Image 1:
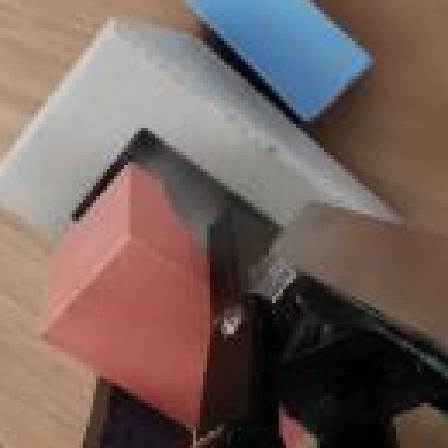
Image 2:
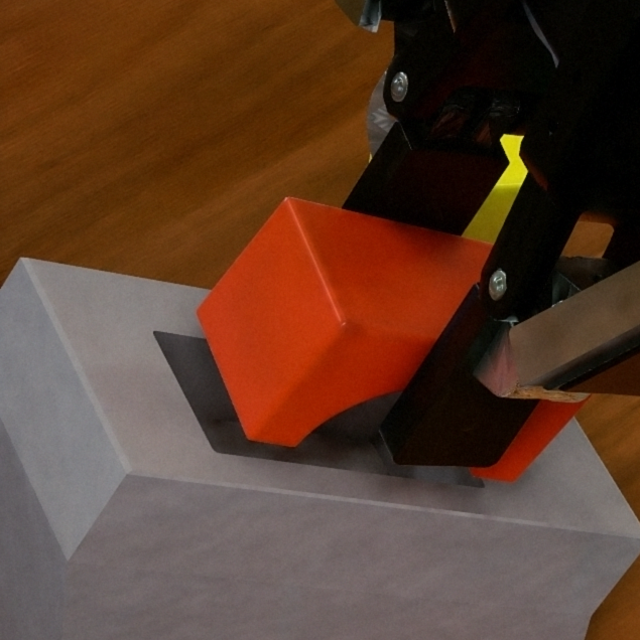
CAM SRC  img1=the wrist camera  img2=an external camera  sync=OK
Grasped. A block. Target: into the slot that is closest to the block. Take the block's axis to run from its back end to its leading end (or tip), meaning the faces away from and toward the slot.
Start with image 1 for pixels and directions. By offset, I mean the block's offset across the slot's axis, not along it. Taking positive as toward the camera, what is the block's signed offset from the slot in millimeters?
-3 mm
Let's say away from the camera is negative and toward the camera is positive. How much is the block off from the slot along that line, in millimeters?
-3 mm
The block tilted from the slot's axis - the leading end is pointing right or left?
right
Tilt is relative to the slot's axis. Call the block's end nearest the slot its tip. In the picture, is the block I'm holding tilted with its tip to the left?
No
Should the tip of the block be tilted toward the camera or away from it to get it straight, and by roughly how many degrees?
Away from the camera, 4°
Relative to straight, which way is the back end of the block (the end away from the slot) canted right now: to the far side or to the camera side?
Far side
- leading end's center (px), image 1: [188, 269]
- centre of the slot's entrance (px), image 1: [198, 236]
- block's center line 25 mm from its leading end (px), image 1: [199, 347]
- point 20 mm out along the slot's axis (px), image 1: [212, 281]
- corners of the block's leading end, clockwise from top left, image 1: [130, 159], [316, 291], [240, 366], [55, 245]
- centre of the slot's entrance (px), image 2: [322, 411]
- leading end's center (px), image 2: [356, 400]
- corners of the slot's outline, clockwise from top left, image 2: [150, 329], [419, 373], [487, 489], [214, 452]
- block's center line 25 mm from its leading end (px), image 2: [437, 305]
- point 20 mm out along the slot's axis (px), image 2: [380, 328]
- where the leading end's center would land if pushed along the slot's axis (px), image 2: [333, 433]
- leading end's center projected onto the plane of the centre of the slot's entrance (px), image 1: [184, 251]
